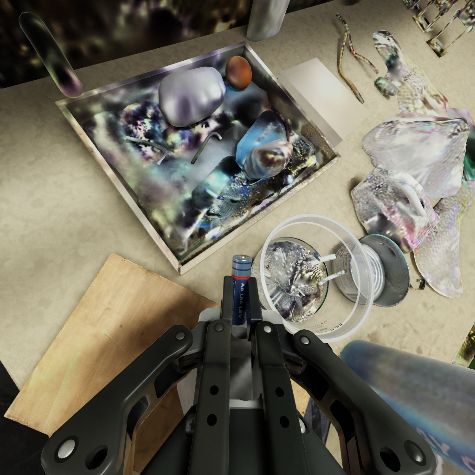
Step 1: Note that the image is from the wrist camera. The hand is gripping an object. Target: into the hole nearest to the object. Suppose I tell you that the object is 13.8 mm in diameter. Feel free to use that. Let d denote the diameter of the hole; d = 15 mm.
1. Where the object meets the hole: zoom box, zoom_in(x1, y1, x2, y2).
zoom_in(190, 240, 310, 360)
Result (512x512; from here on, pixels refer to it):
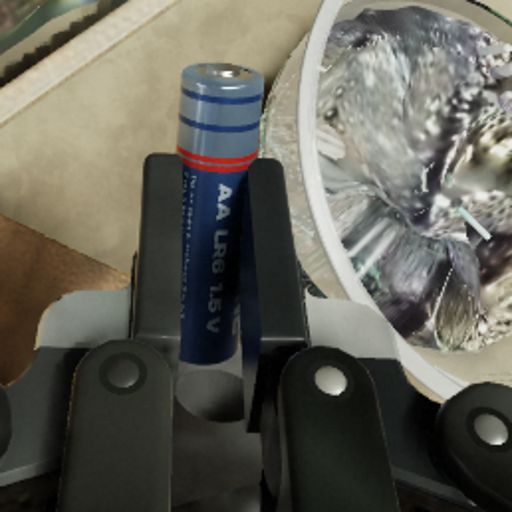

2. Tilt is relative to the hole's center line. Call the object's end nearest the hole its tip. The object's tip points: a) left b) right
b

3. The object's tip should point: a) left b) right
a

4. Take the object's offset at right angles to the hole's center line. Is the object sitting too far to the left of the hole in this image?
Yes

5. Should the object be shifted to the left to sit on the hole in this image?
No
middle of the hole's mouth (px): (216, 394)
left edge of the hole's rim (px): (175, 386)
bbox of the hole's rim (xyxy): [174, 368, 257, 422]
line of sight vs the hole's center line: 55.8 degrees
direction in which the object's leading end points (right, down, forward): [-0.08, 0.98, 0.17]
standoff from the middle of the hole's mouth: 10.5 mm
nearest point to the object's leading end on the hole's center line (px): (225, 341)
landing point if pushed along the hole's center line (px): (191, 397)
